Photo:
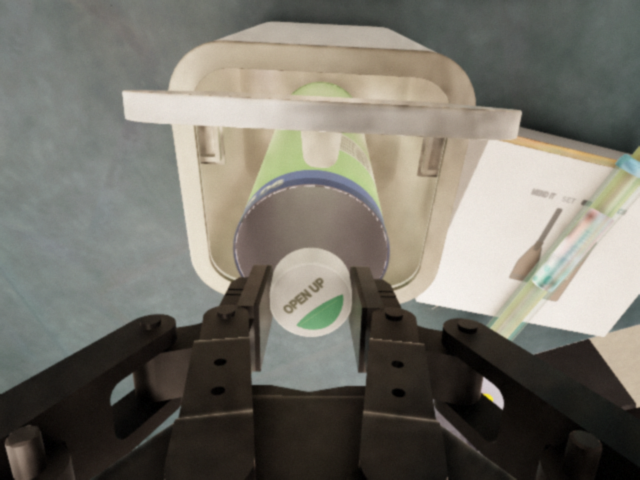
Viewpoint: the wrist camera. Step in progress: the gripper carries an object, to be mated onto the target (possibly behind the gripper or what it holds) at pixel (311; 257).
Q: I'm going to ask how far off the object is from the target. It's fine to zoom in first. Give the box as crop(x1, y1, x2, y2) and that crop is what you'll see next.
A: crop(190, 80, 500, 390)
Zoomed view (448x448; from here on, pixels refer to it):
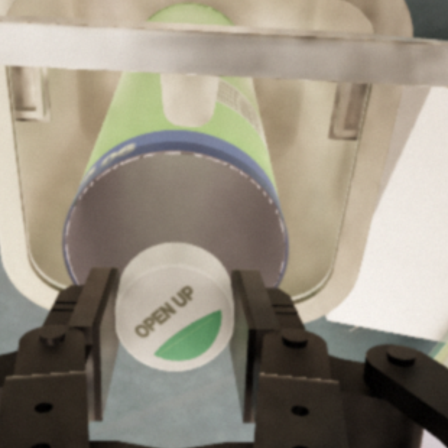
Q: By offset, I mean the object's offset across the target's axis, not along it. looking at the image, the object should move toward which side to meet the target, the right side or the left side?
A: the left side
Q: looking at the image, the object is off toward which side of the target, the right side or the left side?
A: the right side
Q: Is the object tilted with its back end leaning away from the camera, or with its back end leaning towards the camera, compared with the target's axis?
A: towards
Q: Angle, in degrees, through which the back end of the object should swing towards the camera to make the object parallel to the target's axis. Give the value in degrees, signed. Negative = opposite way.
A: -12
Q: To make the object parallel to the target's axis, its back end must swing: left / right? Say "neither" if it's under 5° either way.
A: neither
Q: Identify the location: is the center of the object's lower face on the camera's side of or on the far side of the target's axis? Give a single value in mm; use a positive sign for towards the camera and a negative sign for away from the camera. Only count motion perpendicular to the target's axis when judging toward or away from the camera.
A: -0.4
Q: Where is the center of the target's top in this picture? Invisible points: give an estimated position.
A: [175, 256]
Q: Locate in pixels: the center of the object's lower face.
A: [175, 295]
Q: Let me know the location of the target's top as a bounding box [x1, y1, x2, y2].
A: [61, 151, 289, 342]
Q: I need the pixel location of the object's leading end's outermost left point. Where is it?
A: [117, 292]
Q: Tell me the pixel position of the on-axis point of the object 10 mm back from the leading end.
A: [174, 313]
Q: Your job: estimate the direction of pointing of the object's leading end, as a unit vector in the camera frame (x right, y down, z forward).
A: [-0.01, -0.34, 0.94]
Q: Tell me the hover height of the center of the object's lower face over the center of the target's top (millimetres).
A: 18.3 mm
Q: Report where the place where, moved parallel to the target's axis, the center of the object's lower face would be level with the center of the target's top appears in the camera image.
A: [177, 257]
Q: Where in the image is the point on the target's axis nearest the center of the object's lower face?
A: [172, 294]
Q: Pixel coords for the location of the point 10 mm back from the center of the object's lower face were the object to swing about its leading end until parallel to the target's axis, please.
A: [173, 319]
